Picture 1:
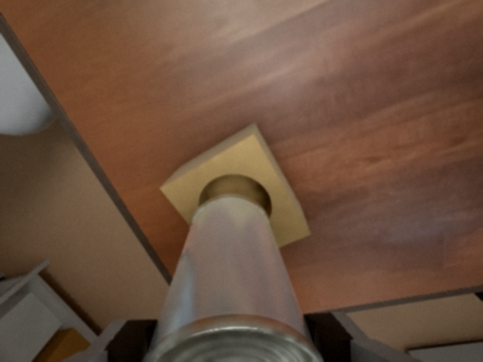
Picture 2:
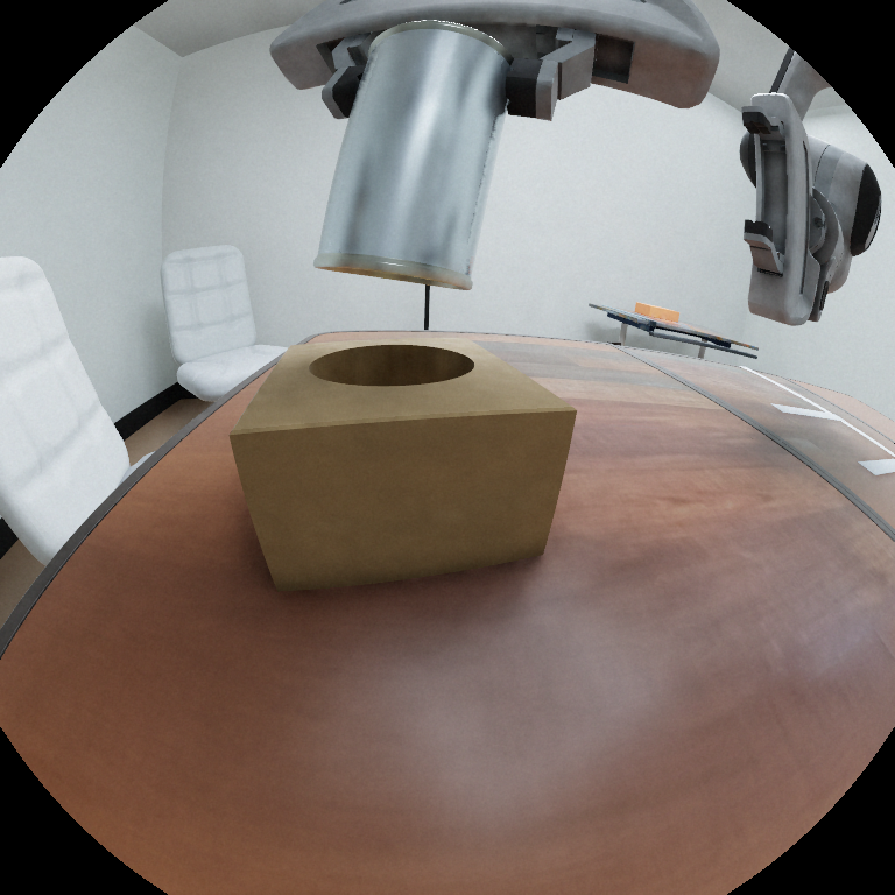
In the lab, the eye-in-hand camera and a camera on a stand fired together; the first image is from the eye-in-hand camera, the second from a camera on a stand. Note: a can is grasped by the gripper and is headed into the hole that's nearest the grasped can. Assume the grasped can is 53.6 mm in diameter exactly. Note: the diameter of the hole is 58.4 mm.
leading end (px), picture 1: (230, 231)
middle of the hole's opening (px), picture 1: (234, 208)
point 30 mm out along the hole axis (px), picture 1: (230, 231)
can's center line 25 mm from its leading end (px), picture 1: (231, 254)
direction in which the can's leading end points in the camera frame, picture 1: [-0.05, -0.30, 0.95]
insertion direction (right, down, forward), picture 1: [0.07, -0.40, 0.91]
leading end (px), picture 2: (392, 277)
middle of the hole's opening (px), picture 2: (391, 360)
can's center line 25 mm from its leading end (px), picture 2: (406, 207)
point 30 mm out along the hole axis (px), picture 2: (392, 276)
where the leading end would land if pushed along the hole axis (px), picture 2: (392, 360)
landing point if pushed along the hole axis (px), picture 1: (235, 208)
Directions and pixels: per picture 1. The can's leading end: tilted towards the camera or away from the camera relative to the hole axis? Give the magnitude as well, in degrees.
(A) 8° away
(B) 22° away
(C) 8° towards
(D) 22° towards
A
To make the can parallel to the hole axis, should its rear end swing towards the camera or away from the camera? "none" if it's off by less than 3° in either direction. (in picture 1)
away
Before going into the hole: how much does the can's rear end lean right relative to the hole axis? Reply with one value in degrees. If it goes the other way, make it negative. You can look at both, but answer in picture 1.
6
